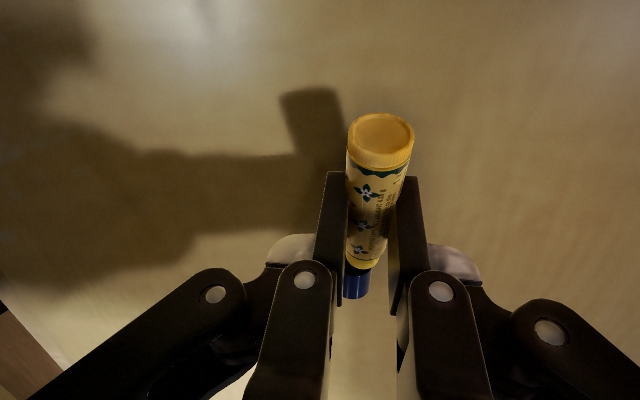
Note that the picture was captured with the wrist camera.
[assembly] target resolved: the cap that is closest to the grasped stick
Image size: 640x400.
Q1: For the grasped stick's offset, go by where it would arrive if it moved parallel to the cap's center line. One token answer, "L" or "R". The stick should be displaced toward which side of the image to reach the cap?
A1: L
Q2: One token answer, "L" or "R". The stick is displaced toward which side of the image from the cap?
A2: R
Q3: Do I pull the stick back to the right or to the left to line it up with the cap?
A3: left
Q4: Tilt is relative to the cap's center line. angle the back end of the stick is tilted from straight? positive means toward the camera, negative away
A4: +20°
